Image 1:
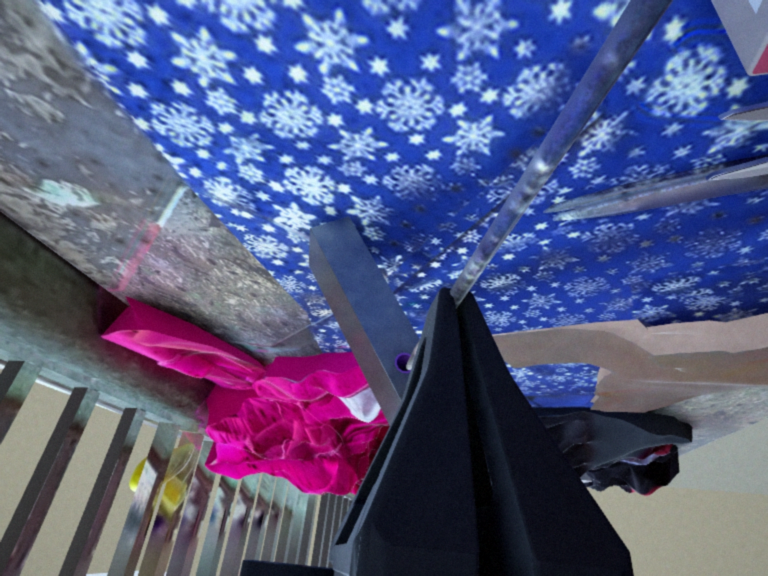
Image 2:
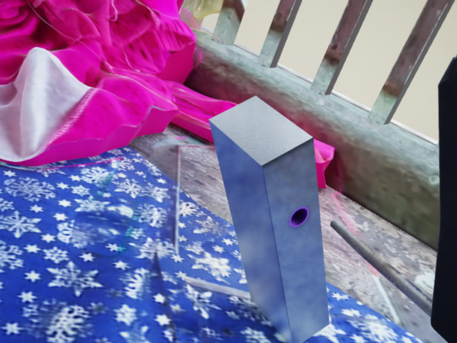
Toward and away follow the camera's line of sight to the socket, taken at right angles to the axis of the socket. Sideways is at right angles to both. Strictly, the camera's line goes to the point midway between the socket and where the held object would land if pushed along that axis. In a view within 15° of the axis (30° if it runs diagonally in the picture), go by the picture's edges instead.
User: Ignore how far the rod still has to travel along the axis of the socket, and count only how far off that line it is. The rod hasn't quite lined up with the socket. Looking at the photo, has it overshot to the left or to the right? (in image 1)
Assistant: It has overshot to the left.

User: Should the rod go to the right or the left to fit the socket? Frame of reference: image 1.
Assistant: It should go to the right.

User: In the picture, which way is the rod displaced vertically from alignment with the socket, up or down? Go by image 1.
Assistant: Down

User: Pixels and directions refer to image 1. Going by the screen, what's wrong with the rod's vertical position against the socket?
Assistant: It's low
